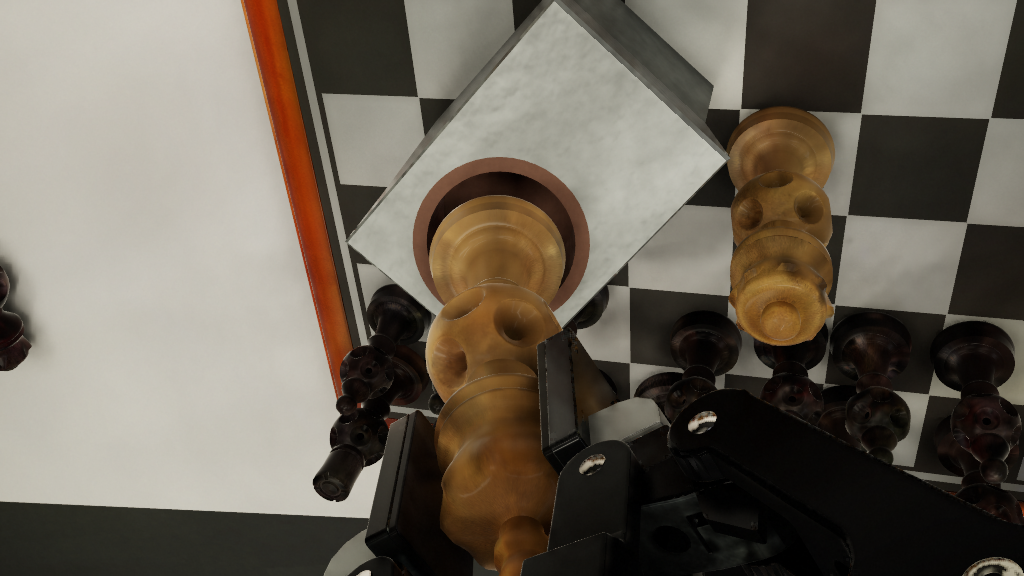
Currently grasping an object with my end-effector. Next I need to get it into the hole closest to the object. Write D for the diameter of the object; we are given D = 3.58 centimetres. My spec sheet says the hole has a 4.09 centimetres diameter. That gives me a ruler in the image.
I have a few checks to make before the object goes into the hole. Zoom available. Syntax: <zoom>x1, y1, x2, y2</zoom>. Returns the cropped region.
<zoom>370, 50, 840, 520</zoom>
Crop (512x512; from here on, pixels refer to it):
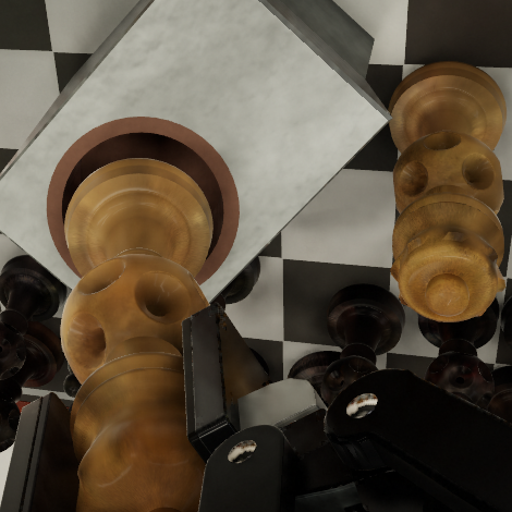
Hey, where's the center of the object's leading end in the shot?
[138, 224]
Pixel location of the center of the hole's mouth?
[142, 212]
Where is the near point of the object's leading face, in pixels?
[156, 157]
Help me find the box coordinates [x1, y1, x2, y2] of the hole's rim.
[62, 132, 223, 287]
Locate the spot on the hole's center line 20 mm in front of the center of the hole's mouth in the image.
[136, 237]
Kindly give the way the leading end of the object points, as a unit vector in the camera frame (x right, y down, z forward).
[-0.01, -0.45, 0.89]
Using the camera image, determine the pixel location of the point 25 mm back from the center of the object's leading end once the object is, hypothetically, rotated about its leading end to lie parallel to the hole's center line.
[130, 258]
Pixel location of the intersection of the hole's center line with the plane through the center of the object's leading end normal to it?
[139, 223]
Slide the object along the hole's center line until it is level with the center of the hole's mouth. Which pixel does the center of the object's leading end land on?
[141, 212]
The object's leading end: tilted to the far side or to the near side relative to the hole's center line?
near side
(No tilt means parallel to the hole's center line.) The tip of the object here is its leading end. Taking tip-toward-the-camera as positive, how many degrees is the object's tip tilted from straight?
6 degrees
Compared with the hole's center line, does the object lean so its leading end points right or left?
left
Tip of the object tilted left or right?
Left
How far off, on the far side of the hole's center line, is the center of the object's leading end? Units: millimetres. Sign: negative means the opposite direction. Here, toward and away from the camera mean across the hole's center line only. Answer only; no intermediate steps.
0.2
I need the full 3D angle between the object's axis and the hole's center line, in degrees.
9
